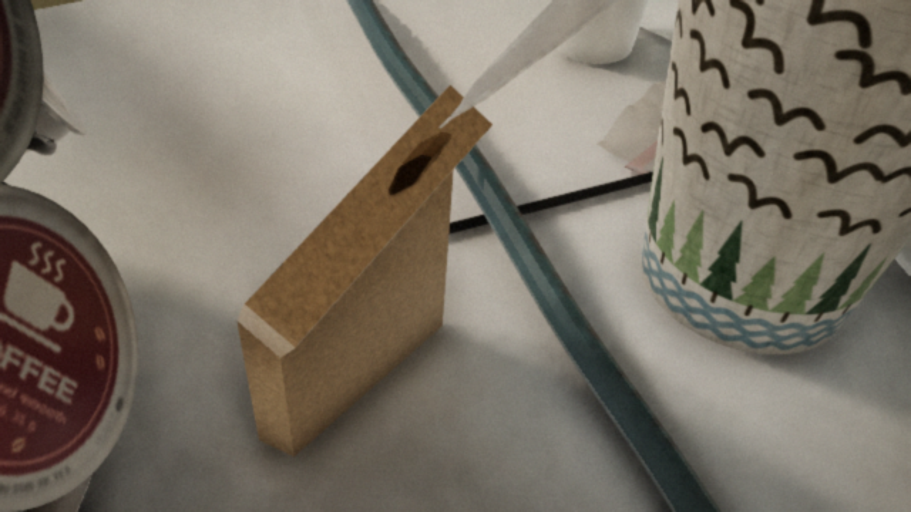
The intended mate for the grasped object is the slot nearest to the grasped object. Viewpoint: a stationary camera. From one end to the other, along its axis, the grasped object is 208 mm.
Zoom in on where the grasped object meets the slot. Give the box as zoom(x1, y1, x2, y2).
zoom(350, 0, 650, 300)
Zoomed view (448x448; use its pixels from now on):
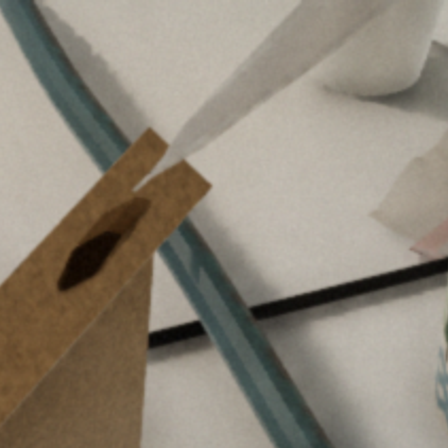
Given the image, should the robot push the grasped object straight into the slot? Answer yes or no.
No. Tilt the grasped object's back end 3.0° left and 2.6° toward the top of the picture, pivoting on its leading end. Move the grasped object 1.7 mm left and 3.4 mm toward the bottom of the picture. Then push it straight in.
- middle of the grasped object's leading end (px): (179, 142)
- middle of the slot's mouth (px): (102, 241)
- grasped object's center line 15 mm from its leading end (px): (238, 90)
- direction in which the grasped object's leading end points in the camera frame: [-0.36, 0.14, 0.92]
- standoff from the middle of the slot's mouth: 24.6 mm
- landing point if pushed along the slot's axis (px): (115, 216)
